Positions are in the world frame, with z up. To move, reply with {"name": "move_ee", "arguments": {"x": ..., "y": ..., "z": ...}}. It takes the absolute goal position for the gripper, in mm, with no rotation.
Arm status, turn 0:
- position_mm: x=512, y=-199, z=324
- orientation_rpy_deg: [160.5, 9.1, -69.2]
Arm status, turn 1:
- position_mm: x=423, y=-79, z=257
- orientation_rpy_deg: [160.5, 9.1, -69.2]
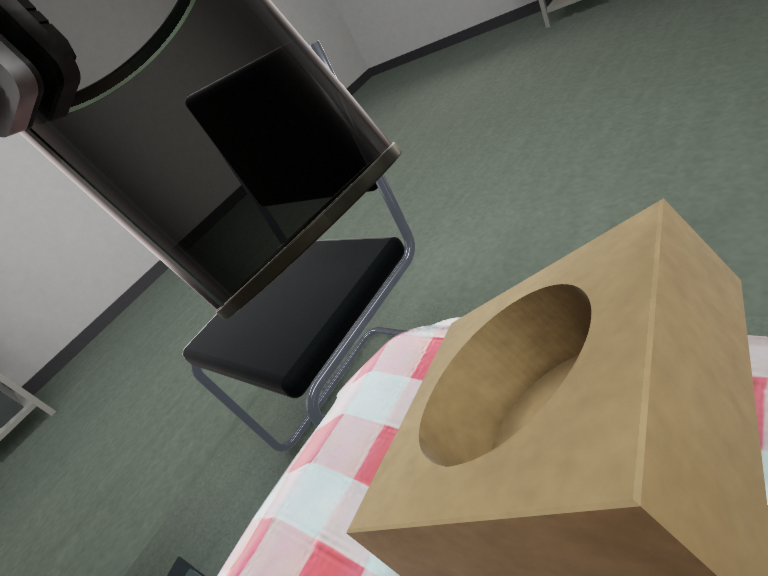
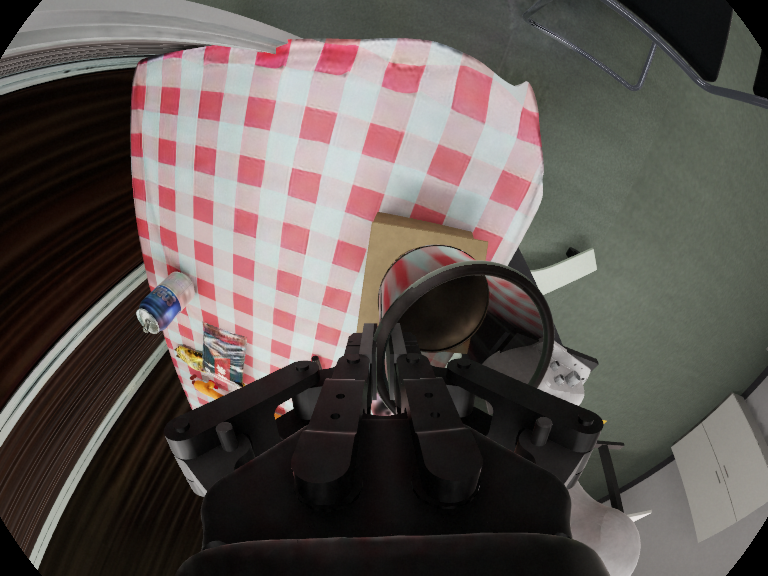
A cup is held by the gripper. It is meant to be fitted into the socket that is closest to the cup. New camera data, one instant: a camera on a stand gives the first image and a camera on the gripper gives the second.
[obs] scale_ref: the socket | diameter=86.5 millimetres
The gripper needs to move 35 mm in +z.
{"name": "move_ee", "arguments": {"x": 423, "y": -79, "z": 292}}
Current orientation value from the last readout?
[160.5, 9.1, -69.2]
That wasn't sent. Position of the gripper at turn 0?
x=512, y=-199, z=324
